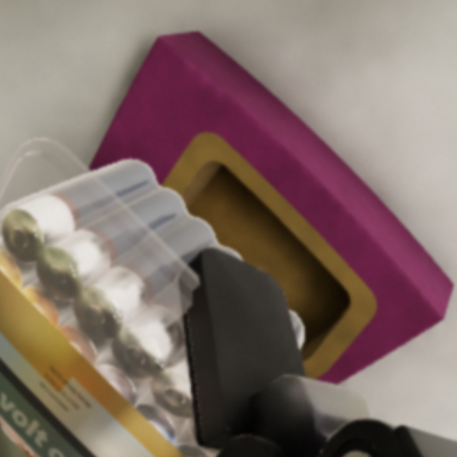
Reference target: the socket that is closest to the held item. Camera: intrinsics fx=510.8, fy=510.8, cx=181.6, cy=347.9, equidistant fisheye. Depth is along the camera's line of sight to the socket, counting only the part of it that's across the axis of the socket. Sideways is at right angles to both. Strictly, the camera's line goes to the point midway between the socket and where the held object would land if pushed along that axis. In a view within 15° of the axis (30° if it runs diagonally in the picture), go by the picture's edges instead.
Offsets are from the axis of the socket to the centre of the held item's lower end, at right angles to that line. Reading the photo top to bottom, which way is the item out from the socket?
Toward the top

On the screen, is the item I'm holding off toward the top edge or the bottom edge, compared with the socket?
top

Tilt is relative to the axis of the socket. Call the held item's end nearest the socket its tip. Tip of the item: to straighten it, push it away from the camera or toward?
Toward

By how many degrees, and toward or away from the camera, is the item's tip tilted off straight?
11 degrees, away from the camera.

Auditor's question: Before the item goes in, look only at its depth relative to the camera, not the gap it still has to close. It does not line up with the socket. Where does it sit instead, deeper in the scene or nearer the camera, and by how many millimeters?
Nearer the camera, 16.1 mm
